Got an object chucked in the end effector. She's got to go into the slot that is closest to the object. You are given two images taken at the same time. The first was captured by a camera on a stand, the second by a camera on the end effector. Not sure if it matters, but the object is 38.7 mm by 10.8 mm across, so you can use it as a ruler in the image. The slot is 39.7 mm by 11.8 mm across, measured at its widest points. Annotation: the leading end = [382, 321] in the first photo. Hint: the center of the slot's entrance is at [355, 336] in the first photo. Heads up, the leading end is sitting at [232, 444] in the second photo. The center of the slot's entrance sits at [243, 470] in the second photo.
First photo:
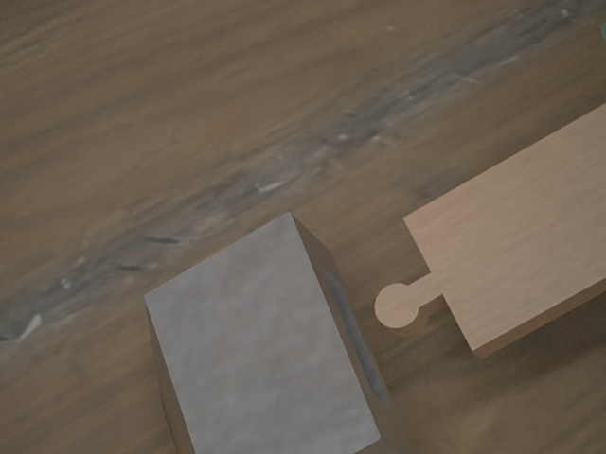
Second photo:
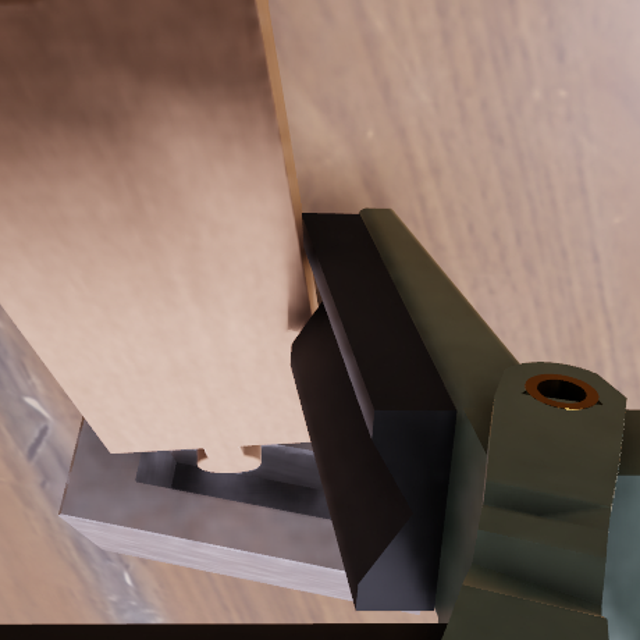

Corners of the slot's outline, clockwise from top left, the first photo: [320, 264], [340, 283], [392, 410], [372, 393]
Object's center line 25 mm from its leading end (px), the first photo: [469, 272]
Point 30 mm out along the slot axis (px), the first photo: [460, 277]
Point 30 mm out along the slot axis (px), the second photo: [226, 433]
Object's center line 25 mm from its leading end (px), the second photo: [214, 402]
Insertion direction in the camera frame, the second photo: [0.13, 0.44, 0.89]
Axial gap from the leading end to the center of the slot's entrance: 7.0 mm
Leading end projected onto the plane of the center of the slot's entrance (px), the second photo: [235, 452]
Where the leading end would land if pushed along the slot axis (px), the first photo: [358, 334]

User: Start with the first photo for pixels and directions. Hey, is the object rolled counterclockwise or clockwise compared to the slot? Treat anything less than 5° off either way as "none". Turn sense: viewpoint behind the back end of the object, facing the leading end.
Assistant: Counterclockwise

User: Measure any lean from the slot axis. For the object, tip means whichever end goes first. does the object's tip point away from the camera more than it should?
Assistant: no

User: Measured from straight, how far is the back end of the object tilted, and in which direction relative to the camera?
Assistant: 3°, away from the camera

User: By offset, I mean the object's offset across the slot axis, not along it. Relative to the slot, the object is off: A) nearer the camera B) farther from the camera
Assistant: B

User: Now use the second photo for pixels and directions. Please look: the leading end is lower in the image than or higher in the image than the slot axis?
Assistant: Higher

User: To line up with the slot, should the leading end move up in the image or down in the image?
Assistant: Down

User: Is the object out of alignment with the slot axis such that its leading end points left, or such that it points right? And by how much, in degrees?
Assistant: 1° right
